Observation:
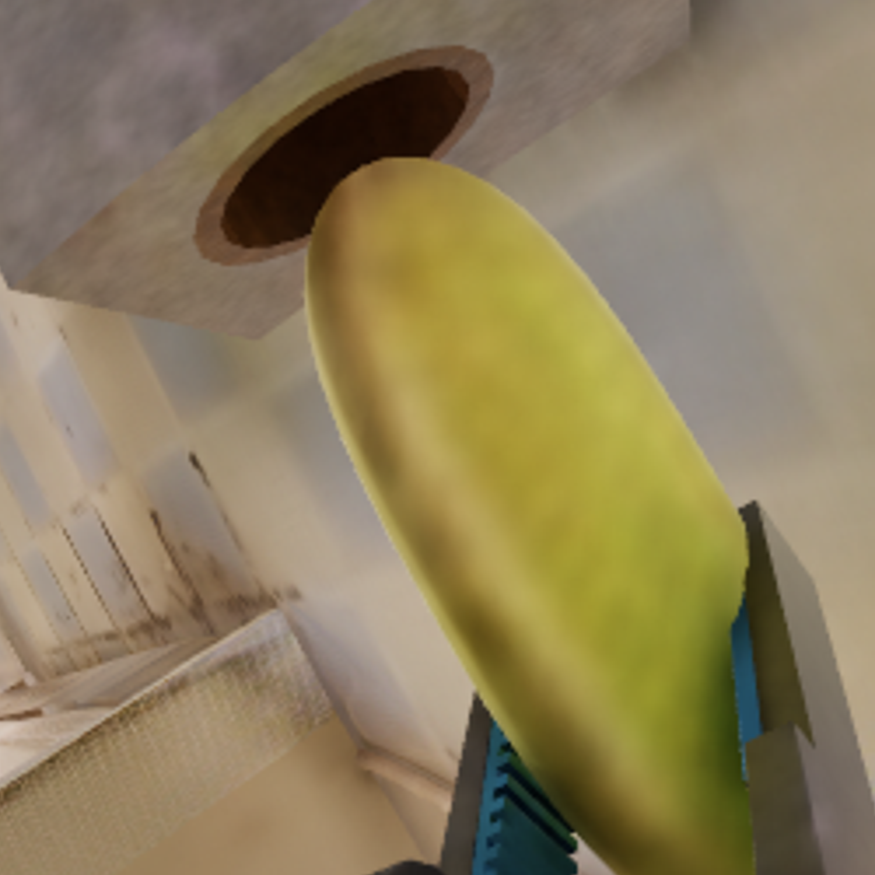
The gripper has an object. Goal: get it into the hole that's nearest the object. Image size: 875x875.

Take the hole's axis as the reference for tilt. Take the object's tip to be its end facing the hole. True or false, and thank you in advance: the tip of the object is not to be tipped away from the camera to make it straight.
True

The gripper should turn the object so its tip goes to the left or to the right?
So the tip goes to the left.

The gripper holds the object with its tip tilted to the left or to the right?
The tip is tilted to the right.

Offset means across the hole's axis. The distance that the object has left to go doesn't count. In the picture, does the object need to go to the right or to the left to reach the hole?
It needs to go to the left.

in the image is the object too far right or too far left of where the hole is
too far right

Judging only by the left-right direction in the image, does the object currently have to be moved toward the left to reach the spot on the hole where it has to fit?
Yes
